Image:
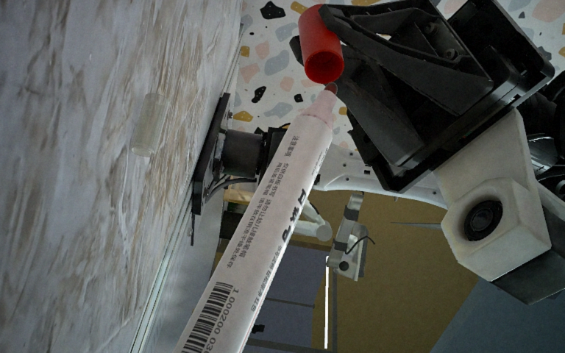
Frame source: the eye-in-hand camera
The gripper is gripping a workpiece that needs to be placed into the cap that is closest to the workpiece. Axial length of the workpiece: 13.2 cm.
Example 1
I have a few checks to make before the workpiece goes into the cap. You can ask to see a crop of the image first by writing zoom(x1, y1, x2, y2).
zoom(270, 20, 390, 140)
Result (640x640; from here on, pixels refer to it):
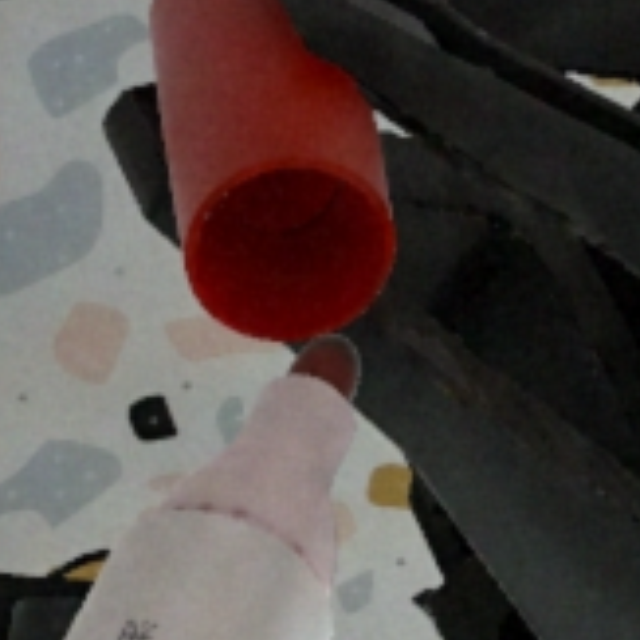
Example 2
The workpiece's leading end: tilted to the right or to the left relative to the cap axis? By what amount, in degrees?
Right, 23°
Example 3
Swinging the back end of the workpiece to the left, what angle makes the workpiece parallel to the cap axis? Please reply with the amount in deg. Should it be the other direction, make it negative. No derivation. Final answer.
-23
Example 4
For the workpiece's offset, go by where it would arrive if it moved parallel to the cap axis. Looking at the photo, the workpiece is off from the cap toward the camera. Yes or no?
No
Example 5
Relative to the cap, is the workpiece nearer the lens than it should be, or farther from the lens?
Farther
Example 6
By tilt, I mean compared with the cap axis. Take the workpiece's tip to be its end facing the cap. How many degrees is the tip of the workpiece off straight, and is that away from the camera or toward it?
4°, toward the camera
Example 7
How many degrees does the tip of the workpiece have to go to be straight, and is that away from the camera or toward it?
4°, away from the camera
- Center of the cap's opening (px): [289, 253]
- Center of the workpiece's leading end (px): [339, 342]
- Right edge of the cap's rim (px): [381, 236]
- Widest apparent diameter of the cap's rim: 185 px
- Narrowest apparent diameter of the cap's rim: 158 px
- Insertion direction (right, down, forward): [-0.02, -0.70, 0.72]
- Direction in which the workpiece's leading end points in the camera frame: [0.35, -0.74, 0.57]
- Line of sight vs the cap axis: 32°
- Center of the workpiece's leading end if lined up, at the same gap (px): [300, 324]
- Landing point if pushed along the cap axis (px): [328, 271]
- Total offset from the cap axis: 3.3 mm
